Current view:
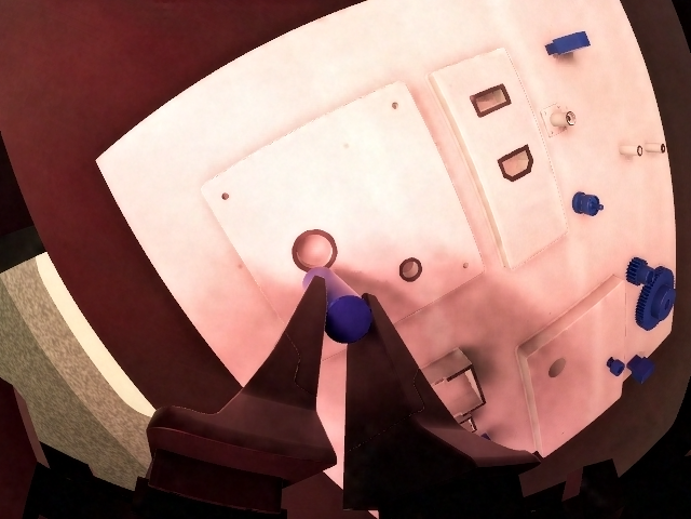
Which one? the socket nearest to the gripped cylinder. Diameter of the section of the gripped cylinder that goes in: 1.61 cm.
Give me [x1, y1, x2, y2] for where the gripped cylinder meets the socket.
[200, 200, 410, 410]
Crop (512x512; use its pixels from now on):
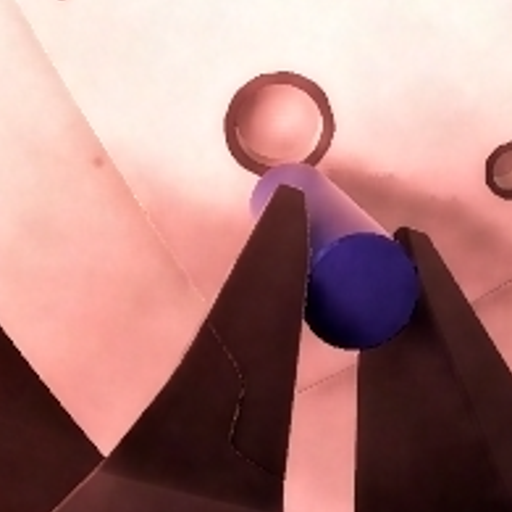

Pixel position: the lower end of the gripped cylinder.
[292, 204]

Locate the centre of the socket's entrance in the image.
[279, 127]

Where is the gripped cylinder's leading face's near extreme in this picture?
[285, 162]

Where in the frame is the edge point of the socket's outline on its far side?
[285, 168]

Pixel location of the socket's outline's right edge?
[322, 120]

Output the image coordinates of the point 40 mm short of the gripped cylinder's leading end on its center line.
[344, 269]

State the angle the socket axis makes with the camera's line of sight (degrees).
15°

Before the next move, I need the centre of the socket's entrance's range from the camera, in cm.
15.8 cm

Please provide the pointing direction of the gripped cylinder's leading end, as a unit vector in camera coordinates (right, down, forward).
[-0.25, -0.15, 0.96]

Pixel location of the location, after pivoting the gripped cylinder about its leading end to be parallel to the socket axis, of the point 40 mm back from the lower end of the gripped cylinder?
[307, 304]

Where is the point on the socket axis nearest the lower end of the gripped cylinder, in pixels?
[281, 145]

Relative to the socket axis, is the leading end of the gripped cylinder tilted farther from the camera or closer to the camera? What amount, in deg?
farther, 6°

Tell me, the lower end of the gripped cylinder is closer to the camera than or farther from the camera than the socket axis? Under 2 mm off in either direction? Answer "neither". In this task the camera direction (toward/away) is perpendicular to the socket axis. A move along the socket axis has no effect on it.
farther

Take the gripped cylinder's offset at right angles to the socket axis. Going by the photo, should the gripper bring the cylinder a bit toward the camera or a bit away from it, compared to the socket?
A bit toward the camera, 11 mm.

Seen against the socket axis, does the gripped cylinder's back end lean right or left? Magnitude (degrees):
right, 8°

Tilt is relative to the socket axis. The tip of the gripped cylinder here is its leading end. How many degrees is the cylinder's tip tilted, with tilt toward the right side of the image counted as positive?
-8°
